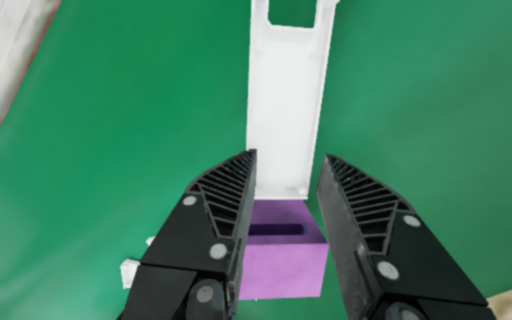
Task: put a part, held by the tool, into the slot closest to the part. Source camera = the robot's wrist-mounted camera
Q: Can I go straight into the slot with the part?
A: Yes. It's lined up and straight, so guide it straight in.
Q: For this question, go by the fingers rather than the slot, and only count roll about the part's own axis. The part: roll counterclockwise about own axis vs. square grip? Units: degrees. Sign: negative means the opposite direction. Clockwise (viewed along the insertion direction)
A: 11
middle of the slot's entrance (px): (273, 229)
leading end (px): (276, 195)
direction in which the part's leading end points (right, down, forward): [-0.05, 0.95, 0.31]
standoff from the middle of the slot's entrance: 23.7 mm
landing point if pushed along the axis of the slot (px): (273, 229)
